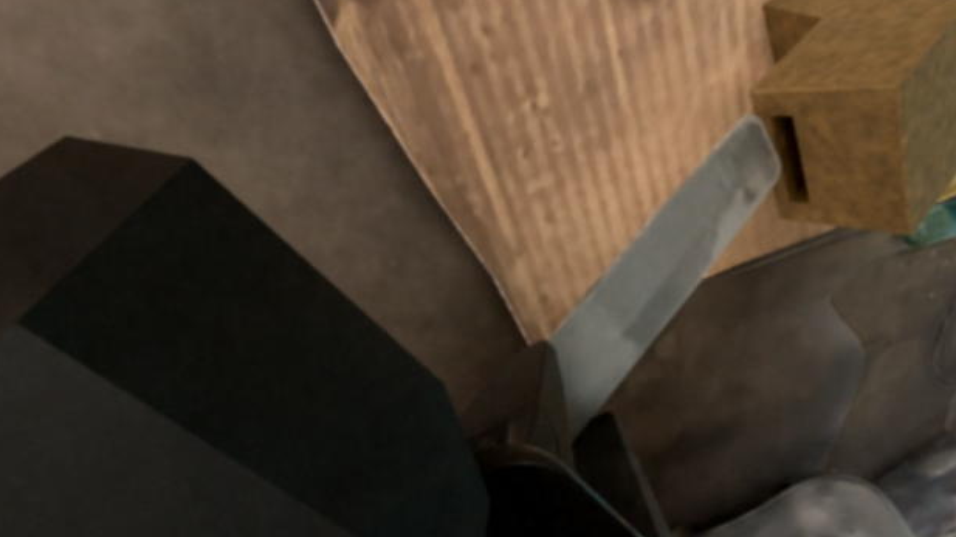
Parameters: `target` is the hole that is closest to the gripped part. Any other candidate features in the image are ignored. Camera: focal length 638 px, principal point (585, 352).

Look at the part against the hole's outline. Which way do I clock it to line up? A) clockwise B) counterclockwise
A
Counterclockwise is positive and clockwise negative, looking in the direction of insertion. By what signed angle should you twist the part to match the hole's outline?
-8°
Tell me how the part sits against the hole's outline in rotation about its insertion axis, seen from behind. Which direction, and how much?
Counterclockwise, 8 degrees
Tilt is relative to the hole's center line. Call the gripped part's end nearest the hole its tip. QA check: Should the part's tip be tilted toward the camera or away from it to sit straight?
The tip should be tilted 6° away from the camera.
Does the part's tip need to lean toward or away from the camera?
It needs to lean away from the camera.
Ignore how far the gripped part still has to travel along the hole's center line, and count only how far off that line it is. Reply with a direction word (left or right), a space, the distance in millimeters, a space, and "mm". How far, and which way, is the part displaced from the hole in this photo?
left 9 mm
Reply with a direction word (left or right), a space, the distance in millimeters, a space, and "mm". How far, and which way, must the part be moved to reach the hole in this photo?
right 9 mm
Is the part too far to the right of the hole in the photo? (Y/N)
N
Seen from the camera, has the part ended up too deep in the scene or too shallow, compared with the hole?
Too shallow
